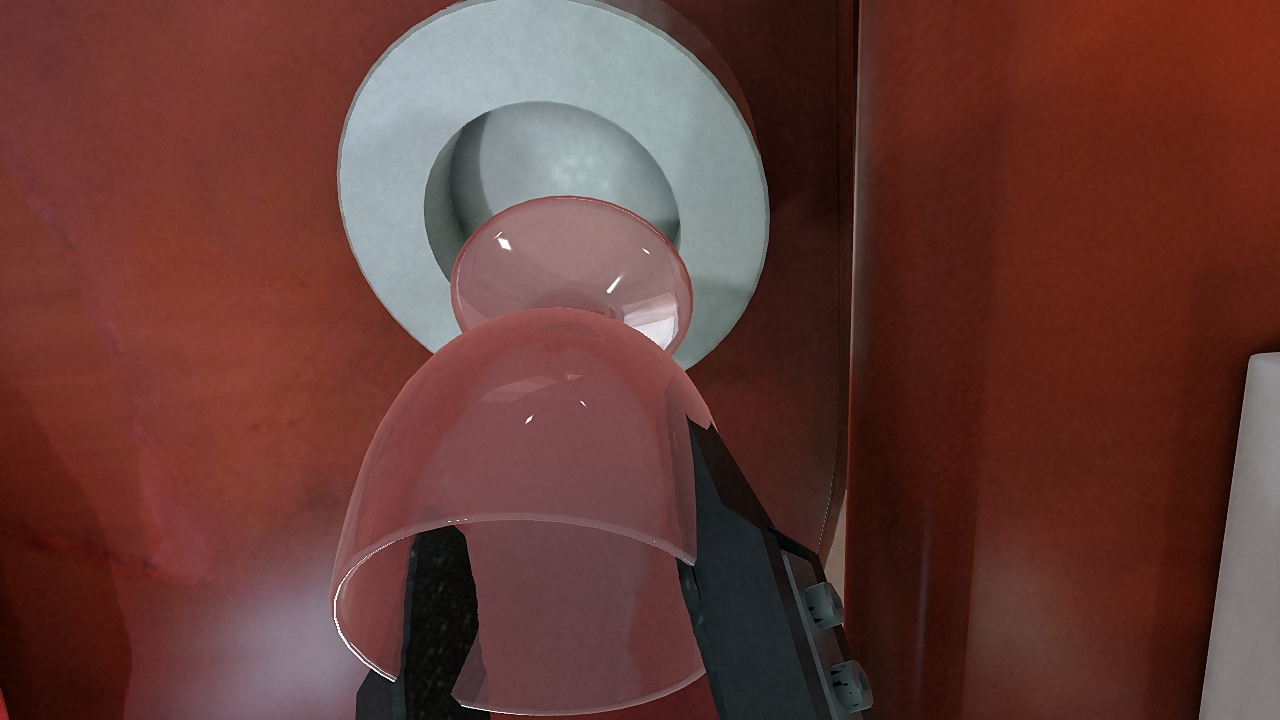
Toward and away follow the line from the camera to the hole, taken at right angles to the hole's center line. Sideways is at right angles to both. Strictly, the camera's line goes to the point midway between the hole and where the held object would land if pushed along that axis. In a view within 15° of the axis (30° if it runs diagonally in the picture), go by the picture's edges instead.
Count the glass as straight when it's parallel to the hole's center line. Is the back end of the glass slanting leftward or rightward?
It slants rightward.
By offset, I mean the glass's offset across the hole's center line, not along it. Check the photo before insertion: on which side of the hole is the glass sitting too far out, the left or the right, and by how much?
The right, 10.4 mm
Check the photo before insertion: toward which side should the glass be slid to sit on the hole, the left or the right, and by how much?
The left, 10.4 mm
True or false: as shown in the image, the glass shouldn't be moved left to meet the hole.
False
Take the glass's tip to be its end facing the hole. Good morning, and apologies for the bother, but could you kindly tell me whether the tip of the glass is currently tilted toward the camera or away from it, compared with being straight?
Toward
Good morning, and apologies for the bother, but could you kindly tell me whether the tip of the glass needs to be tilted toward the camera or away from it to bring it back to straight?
Away
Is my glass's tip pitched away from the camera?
No.
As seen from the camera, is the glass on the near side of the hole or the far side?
far
